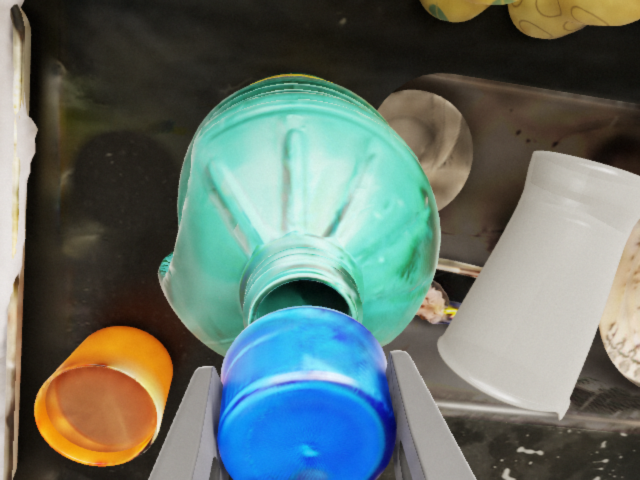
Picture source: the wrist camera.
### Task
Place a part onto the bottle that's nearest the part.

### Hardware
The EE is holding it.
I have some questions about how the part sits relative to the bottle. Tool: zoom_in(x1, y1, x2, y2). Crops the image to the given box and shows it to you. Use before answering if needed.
zoom_in(210, 180, 510, 480)
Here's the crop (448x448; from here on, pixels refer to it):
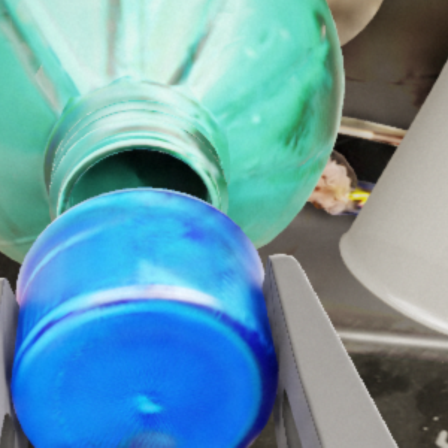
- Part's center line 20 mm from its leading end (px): [146, 399]
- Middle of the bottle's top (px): [140, 218]
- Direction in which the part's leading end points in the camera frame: [-0.06, -0.42, 0.91]
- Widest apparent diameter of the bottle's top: 167 px
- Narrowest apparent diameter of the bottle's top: 147 px
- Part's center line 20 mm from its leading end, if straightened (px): [147, 386]
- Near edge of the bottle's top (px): [135, 141]
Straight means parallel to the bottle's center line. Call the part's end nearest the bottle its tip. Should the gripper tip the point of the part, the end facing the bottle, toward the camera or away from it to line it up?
Away from it
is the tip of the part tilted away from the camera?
no
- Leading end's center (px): [141, 288]
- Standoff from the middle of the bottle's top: 17.3 mm
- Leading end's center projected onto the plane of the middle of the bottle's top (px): [138, 228]
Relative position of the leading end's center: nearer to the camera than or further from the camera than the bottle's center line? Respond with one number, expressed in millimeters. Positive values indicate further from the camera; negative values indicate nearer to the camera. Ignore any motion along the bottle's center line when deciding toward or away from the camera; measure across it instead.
1.9
